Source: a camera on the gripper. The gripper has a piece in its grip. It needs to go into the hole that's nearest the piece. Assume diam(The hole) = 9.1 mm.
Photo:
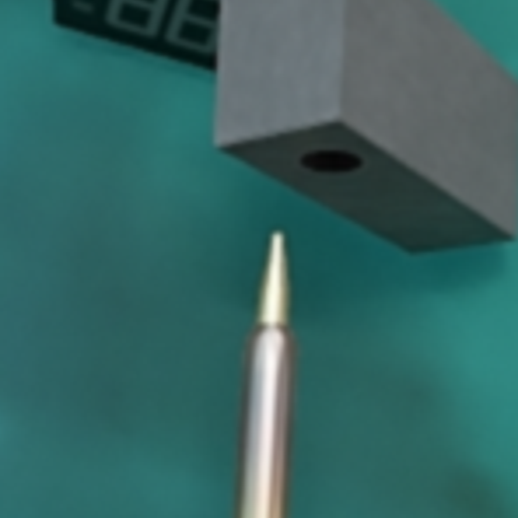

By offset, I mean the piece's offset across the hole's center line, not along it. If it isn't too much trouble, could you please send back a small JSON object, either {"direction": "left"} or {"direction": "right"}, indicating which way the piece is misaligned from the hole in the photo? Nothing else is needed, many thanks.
{"direction": "left"}
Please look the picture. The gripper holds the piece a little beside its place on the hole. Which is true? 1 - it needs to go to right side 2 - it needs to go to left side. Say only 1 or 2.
1
